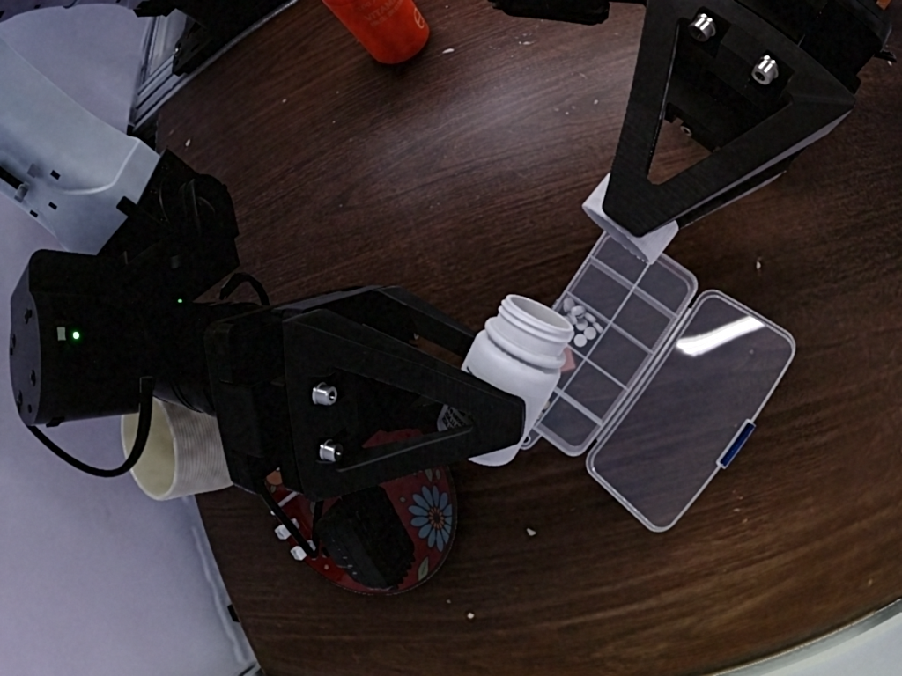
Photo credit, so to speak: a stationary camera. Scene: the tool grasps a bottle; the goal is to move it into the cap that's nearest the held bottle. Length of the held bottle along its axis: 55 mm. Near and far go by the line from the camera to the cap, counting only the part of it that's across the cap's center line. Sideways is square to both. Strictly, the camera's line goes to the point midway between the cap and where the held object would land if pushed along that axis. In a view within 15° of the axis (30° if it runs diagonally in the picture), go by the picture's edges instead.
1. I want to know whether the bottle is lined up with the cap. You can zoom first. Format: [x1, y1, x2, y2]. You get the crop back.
[410, 110, 680, 380]
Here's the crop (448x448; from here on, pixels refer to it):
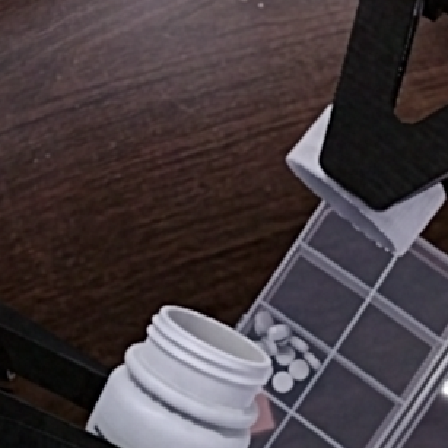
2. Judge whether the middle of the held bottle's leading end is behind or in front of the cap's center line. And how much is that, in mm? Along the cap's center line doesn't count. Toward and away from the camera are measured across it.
Can't tell exactly from this view: somewhere between 6 mm in front and 5 mm behind. I'd look again from closer, or from another side.
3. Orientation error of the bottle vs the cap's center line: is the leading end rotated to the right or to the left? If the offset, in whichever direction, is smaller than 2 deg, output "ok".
Left
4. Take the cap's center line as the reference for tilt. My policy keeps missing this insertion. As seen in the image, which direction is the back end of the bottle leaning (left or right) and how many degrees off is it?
Right, 13.3 degrees
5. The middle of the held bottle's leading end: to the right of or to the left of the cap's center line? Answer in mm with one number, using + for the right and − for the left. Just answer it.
-3
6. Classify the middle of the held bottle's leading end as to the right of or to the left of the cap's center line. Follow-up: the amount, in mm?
3 mm left
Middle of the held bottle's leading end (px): (217, 334)
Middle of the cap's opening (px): (343, 207)
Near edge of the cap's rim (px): (349, 201)
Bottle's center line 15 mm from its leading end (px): (185, 398)
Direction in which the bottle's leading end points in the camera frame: [0.38, -0.86, -0.35]
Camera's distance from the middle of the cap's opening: 14.5 cm
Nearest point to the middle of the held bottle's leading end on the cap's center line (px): (229, 345)
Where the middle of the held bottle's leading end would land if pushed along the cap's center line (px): (331, 197)
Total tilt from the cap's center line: 14.3 deg
